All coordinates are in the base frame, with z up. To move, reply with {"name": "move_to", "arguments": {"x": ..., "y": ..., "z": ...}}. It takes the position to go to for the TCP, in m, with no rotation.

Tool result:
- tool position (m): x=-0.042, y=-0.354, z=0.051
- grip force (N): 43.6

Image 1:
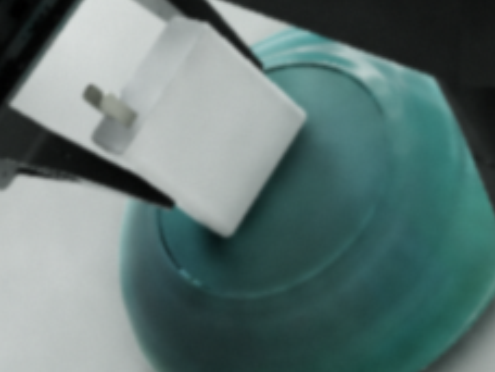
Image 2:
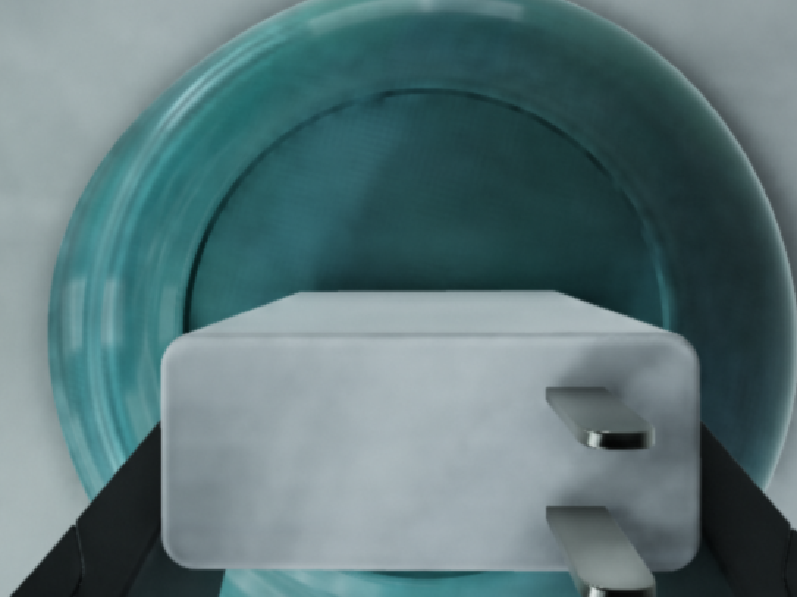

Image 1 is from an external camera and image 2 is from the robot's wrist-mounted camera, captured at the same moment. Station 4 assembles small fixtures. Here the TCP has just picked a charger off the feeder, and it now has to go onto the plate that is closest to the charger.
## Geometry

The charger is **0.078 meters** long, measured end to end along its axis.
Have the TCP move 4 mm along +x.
{"name": "move_to", "arguments": {"x": -0.038, "y": -0.354, "z": 0.051}}
